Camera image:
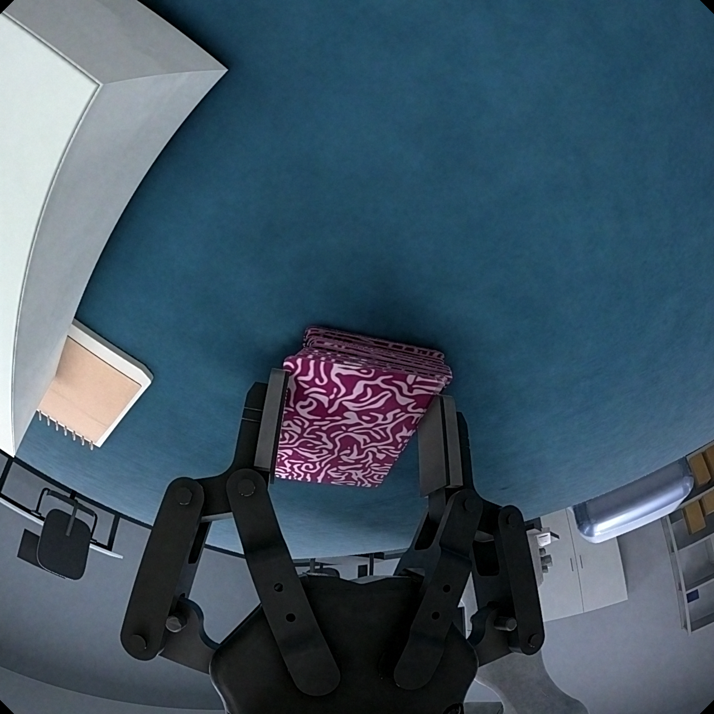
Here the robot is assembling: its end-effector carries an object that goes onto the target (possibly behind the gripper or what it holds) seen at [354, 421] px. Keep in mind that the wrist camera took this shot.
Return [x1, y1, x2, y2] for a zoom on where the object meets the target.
[190, 280, 530, 620]
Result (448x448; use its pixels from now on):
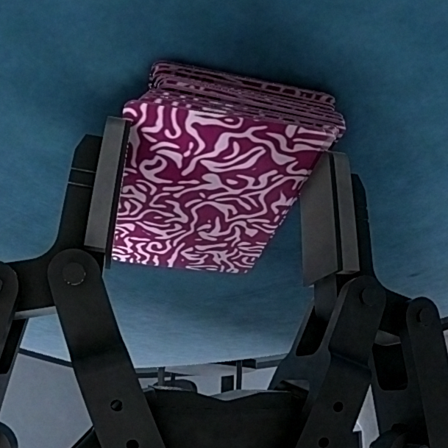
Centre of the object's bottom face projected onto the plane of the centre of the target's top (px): [209, 183]
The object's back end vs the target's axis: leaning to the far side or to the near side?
Near side
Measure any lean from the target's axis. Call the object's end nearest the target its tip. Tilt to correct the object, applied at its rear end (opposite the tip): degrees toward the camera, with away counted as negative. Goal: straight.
-6°
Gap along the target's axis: 6.3 mm
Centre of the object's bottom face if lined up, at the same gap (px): [216, 201]
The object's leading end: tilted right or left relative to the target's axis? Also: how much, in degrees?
Left, 2°
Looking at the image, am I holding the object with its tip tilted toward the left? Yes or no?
Yes
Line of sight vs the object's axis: 54°
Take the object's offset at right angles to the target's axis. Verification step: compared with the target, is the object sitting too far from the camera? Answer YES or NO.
NO
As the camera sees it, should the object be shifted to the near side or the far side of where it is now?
the far side
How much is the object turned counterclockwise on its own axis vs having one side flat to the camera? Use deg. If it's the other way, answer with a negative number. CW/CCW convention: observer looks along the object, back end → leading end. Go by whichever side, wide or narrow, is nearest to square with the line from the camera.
-15
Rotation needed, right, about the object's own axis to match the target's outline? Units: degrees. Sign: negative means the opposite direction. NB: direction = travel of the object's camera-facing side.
1
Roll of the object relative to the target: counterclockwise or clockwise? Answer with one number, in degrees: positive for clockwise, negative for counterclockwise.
-1
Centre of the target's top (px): [216, 185]
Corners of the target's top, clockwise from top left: [156, 84], [351, 125], [252, 244], [121, 225]
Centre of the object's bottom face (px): [208, 199]
